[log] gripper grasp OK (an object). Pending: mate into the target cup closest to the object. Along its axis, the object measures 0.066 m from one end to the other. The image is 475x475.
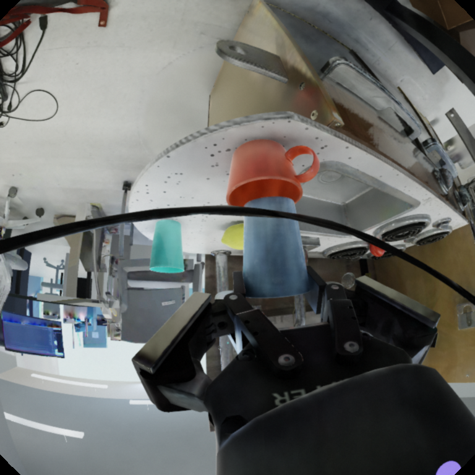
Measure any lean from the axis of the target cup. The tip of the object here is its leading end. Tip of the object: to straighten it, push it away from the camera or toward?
Away
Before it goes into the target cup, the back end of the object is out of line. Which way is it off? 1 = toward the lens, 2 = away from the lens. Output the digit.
2
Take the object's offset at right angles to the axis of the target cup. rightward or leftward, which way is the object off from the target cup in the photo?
rightward
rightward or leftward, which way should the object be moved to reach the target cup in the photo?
leftward
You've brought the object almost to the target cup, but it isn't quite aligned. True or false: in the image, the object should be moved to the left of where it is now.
True
